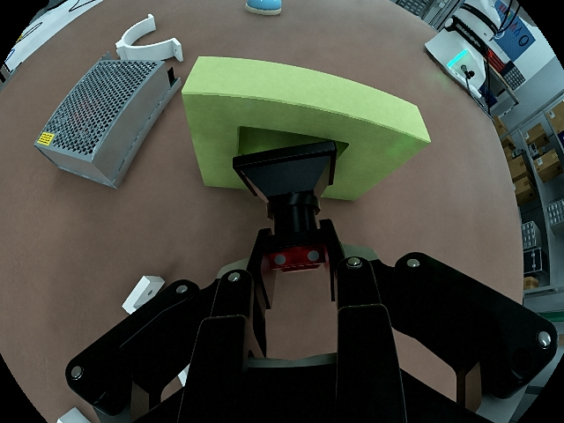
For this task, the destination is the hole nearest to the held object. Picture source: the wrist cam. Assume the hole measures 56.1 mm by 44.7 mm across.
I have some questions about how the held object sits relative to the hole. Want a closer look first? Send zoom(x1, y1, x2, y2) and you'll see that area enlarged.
zoom(200, 120, 410, 330)
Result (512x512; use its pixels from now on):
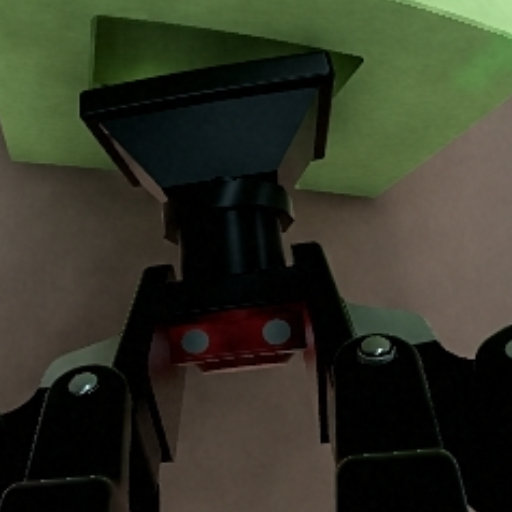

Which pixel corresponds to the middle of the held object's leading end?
(214, 113)

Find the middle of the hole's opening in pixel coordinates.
(211, 92)

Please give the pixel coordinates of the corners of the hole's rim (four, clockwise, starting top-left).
(91, 14), (366, 57), (292, 148), (87, 125)

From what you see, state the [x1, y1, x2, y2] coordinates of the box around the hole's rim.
[87, 14, 366, 148]

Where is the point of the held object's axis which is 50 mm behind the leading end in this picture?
(240, 333)

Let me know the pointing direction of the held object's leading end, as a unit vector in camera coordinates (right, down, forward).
[-0.10, -0.94, 0.32]

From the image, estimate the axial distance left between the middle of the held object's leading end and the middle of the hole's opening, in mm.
4 mm

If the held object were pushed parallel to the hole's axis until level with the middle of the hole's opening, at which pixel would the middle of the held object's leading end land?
(214, 98)

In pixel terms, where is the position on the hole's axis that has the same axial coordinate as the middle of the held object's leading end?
(211, 107)

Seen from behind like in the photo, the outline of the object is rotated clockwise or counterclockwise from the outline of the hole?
counterclockwise

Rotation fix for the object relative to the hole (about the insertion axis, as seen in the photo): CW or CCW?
CW

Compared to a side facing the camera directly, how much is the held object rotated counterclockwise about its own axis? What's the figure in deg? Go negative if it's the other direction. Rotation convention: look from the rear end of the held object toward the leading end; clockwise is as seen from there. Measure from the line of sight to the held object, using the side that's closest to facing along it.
4

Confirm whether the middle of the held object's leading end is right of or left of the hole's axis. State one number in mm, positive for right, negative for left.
1

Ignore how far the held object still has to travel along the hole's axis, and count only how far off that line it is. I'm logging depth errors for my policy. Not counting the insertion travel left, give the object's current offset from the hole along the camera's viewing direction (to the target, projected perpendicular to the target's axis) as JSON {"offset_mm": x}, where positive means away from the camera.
{"offset_mm": 3}

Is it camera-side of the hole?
No.
